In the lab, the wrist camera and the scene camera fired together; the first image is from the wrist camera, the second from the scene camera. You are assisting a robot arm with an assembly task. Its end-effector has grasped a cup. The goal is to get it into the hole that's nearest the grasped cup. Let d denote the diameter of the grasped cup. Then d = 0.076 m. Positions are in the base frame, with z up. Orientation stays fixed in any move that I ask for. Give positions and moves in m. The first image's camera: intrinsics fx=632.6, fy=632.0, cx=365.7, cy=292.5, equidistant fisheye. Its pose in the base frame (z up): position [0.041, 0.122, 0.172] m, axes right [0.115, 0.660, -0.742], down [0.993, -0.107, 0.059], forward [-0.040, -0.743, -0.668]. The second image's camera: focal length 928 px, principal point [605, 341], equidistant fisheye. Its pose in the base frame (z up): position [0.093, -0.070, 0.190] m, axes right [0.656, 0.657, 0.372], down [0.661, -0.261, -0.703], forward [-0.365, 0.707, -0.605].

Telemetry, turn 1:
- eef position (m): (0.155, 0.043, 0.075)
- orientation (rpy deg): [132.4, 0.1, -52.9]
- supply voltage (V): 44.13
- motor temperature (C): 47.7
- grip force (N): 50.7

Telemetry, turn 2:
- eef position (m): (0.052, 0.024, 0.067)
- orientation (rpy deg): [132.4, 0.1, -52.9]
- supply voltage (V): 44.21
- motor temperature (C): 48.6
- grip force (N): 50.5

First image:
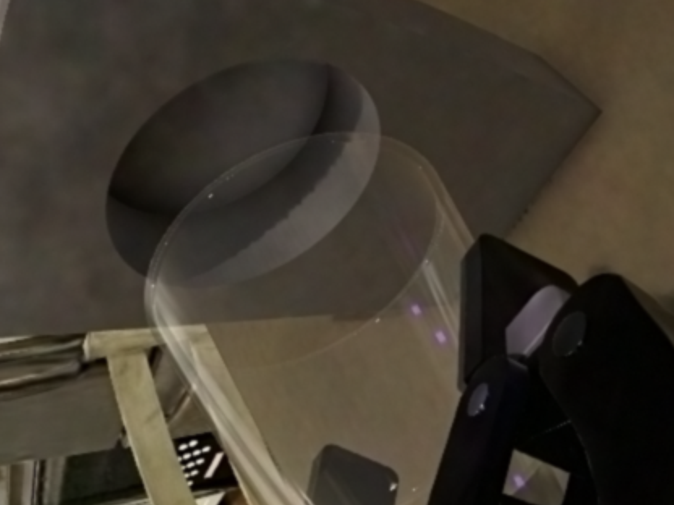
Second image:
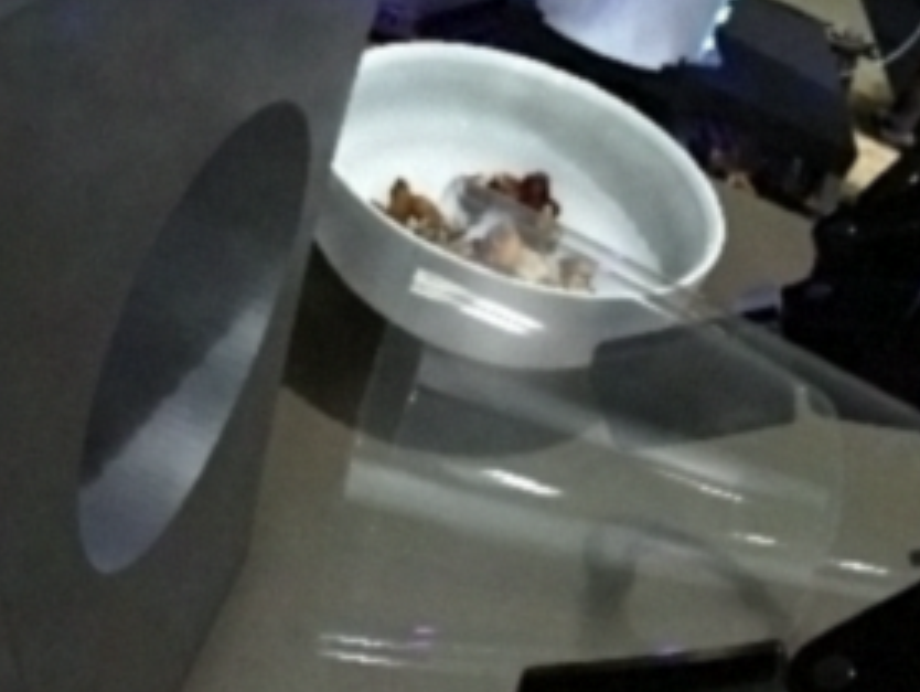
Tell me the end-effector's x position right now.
0.052 m
